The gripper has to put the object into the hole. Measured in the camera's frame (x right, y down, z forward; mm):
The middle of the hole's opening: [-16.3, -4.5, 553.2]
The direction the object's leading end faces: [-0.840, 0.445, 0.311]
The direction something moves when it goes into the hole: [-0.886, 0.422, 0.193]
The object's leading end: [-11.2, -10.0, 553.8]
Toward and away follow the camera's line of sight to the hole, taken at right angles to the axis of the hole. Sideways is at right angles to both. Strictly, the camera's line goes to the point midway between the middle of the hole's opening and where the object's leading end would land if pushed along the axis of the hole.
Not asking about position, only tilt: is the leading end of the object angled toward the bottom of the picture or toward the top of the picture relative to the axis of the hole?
down
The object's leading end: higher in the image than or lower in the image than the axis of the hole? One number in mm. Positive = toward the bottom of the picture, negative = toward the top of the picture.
-3
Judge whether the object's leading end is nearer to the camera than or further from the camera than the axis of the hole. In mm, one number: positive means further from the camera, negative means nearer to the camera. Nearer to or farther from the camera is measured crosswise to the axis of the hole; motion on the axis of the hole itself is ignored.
+2
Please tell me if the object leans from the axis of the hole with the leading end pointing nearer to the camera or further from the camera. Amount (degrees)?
7 degrees further
